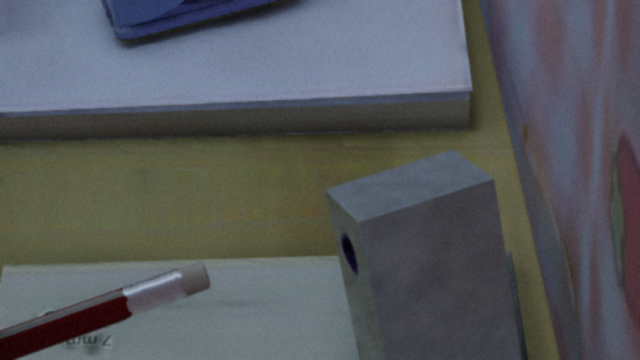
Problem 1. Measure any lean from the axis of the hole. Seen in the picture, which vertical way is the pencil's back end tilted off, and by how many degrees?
Down, 2°
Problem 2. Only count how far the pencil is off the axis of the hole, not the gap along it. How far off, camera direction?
6.7 mm too close to the camera.
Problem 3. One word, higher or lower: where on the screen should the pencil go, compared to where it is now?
lower
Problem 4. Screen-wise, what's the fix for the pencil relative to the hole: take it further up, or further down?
Take it further down on the screen.
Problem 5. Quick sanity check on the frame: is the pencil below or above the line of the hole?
Above
